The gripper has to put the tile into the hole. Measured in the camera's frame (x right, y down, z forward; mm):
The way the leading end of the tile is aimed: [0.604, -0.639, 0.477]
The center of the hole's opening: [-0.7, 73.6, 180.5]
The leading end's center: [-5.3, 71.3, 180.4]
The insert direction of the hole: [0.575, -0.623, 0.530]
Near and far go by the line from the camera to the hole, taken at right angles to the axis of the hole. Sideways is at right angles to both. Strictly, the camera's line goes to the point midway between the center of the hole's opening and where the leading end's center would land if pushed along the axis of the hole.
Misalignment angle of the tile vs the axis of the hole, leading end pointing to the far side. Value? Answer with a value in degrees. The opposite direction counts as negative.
-3
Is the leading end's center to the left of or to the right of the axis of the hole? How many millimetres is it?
Left, 5.0 mm
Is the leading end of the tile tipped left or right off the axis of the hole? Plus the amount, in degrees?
Right, 1 degree
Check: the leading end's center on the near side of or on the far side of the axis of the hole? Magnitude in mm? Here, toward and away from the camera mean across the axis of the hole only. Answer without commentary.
Near side, 0.6 mm
